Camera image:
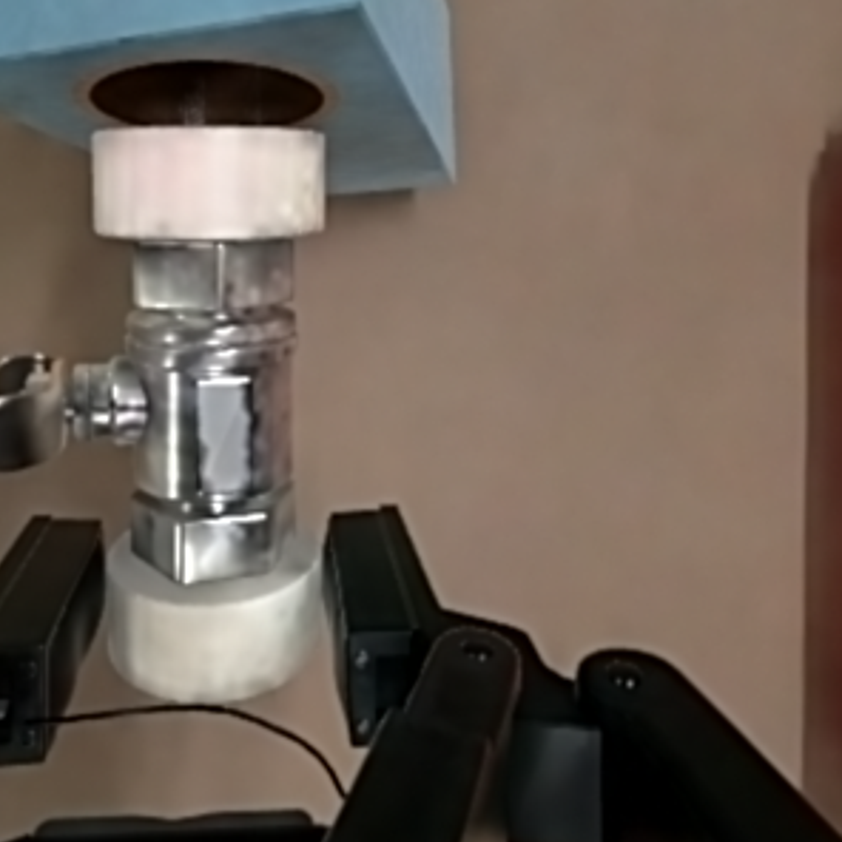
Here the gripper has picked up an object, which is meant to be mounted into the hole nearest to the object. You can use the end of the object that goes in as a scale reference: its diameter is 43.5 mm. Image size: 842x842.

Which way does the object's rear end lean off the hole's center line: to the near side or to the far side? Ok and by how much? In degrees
far side, 12 deg

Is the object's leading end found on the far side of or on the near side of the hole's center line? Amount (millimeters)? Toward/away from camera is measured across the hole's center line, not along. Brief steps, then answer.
Leading end at [210, 134], hole at [208, 102]
Gap along the axis ≈ 6.9 mm
Pushed straight in, it lands at [209, 99]
Its miss has a component of 3.2 px to the near side
Scale that way ≈ 1.64 px/mm
Offset = 3.2 / 1.64 = 2.0 mm
So: near side, 2.0 mm
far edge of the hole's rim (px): [209, 134]
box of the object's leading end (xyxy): [92, 126, 323, 140]
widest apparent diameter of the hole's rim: 236 px
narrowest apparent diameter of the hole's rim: 74 px
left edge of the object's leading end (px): [93, 133]
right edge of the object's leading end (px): [322, 135]
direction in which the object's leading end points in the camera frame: [0.00, -0.99, -0.12]
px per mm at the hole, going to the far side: 1.6
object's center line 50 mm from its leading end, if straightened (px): [213, 398]
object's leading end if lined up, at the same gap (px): [209, 137]
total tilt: 12 deg
